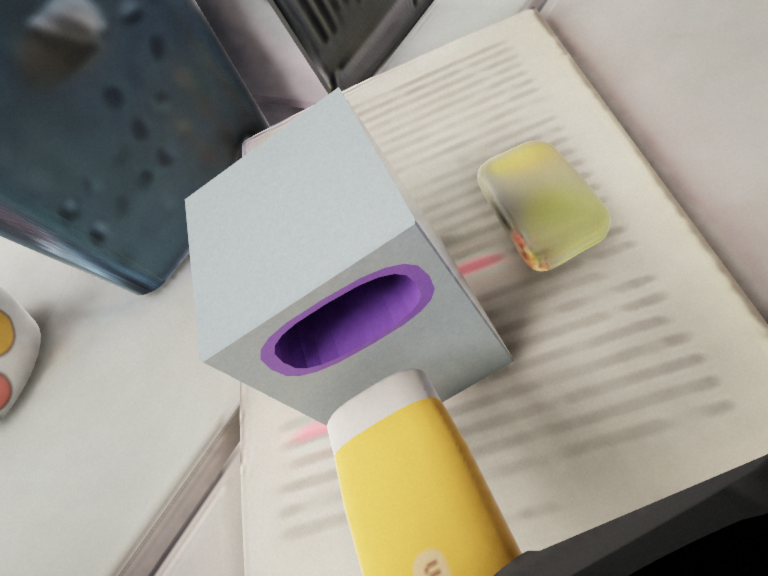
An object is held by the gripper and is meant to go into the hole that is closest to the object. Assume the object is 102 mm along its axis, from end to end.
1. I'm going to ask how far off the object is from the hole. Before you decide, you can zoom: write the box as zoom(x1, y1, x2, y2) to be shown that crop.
zoom(120, 156, 540, 576)
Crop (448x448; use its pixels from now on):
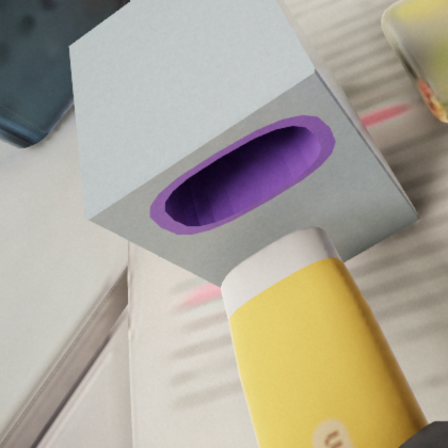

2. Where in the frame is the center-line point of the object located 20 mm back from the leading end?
(305, 342)

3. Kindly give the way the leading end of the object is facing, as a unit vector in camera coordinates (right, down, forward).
[-0.31, -0.64, 0.70]

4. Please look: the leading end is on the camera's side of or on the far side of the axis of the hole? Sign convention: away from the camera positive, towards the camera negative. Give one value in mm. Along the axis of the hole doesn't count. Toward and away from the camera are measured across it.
19

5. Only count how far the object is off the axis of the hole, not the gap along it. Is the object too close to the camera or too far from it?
Too far

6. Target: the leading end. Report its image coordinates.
(273, 257)

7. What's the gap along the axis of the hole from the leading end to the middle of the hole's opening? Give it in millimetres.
8 mm

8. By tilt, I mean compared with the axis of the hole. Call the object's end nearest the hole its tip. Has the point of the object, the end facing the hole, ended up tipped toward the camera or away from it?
Away from it

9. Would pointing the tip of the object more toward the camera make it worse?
No

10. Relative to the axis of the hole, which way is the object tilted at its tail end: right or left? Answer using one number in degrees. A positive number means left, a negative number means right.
-1.0

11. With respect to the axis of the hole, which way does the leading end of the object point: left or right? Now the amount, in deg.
1.0° left

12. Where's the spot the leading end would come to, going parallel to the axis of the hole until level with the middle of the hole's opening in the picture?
(262, 229)
